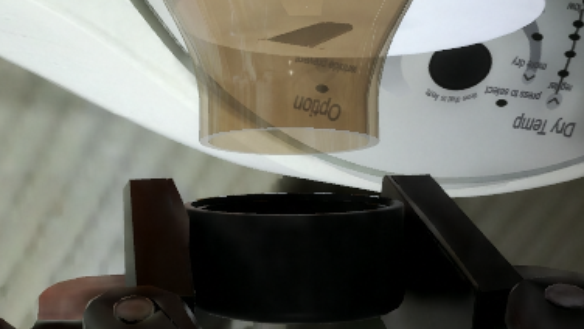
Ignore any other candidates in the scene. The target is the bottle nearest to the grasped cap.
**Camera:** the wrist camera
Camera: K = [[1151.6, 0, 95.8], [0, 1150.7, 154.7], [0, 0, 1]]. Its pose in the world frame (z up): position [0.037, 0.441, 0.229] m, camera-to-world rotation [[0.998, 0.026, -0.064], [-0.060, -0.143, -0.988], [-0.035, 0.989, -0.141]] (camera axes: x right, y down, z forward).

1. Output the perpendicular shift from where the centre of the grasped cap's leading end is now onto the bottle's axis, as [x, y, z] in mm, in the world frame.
[0.7, -10.9, 0.0]
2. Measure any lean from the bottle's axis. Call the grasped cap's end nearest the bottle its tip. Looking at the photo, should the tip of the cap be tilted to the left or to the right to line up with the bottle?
To the right.
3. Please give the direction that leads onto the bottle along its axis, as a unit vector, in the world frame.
[0.00, 0.00, -1.00]
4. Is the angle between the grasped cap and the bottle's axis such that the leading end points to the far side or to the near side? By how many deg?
12.1 degrees to the near side
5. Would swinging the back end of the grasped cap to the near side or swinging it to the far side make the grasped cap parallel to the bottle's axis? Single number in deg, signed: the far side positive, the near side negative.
-12.1
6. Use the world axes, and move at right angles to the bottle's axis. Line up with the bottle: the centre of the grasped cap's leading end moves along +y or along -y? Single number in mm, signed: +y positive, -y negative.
-10.9
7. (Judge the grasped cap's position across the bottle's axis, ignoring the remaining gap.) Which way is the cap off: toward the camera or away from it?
Toward the camera, 11.0 mm.
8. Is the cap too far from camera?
No
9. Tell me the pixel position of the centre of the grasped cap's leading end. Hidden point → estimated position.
(290, 202)
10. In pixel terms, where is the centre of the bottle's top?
(288, 143)
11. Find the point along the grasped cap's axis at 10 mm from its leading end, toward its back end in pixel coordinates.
(292, 275)
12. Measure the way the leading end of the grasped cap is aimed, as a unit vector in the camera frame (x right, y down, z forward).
[-0.03, -1.00, -0.06]
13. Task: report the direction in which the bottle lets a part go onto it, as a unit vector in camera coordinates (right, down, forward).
[0.03, -0.99, 0.14]
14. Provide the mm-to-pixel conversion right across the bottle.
6.9
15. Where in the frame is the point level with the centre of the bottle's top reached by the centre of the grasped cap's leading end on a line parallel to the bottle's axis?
(291, 130)
